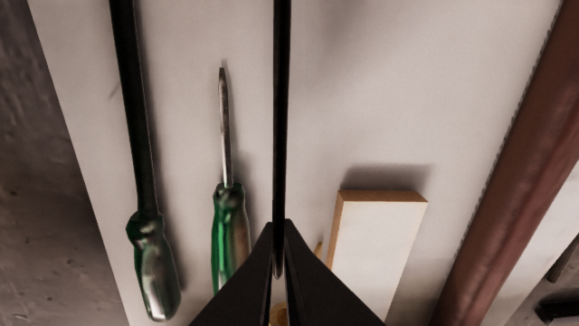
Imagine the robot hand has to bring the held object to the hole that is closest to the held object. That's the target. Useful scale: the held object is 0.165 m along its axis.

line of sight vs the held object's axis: 44 deg
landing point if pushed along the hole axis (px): x=277, y=304
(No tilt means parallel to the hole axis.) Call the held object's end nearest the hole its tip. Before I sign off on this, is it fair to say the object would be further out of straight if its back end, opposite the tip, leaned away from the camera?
Yes
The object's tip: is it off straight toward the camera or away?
Toward, by 6°.
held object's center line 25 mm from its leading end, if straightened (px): x=278, y=243
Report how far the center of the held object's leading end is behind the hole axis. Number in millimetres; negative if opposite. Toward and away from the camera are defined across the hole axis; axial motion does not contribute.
6.8
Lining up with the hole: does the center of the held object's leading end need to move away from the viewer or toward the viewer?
toward
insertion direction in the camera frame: [-0.04, 0.92, 0.38]
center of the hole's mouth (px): x=284, y=316
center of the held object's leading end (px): x=277, y=278
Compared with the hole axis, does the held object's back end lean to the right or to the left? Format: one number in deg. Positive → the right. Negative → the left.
0
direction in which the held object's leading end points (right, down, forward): [-0.03, 0.96, 0.29]
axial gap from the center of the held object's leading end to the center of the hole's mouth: 21.9 mm
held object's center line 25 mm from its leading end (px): x=278, y=240
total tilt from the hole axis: 6 deg
